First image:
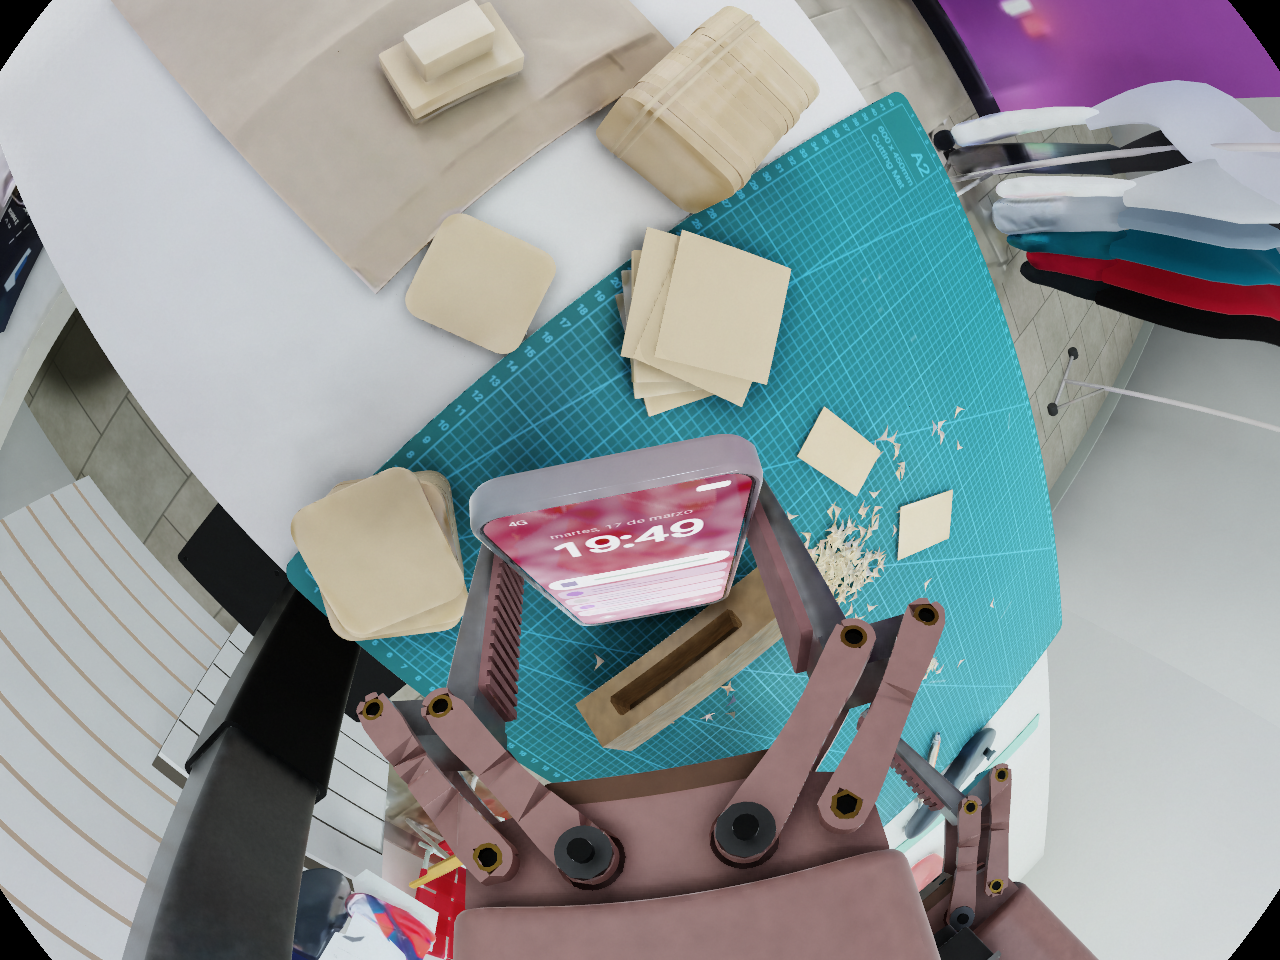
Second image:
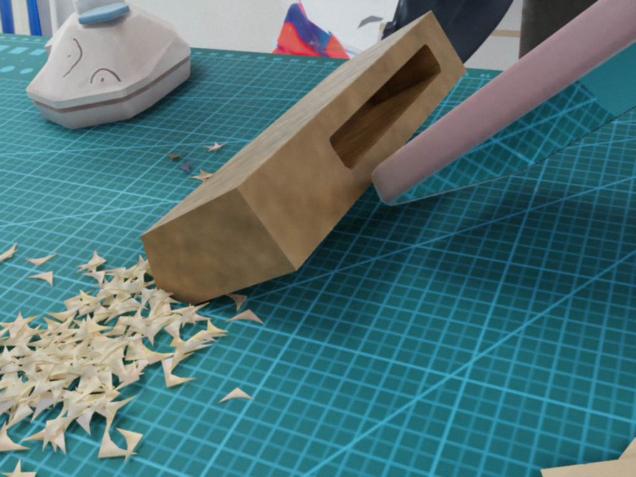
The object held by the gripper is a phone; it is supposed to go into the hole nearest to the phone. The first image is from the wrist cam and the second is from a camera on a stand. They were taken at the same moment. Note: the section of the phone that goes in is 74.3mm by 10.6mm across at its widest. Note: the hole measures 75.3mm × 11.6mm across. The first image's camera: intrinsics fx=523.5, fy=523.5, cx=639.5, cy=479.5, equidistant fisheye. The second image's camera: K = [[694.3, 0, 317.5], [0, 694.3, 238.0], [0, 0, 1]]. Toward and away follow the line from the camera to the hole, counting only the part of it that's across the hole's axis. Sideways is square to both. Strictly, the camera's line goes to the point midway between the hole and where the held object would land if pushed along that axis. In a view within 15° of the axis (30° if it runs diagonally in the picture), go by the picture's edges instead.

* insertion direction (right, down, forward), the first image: [0.27, 0.51, 0.82]
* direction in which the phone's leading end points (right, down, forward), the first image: [0.09, 0.43, 0.90]
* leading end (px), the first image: (652, 605)
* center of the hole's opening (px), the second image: (391, 100)
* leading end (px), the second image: (446, 177)
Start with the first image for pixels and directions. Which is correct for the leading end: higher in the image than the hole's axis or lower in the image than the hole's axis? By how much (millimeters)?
28.3 mm higher
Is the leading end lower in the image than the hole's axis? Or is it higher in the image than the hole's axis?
higher
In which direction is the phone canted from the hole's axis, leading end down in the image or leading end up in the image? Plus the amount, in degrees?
7 degrees up
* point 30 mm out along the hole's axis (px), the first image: (661, 649)
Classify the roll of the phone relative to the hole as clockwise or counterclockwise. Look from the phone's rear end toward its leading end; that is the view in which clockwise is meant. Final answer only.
clockwise
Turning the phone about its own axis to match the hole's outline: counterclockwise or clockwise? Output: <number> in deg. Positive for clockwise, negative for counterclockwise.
-26
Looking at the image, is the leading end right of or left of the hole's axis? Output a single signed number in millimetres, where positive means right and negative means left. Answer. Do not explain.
-9.6
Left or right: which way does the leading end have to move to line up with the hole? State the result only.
right
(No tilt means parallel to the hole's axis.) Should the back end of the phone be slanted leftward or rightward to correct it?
It should be slanted leftward.
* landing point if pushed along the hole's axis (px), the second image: (428, 184)
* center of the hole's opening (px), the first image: (675, 662)
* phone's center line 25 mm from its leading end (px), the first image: (648, 594)
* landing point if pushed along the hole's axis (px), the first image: (656, 610)
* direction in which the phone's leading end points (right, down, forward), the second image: [-0.51, 0.35, 0.79]
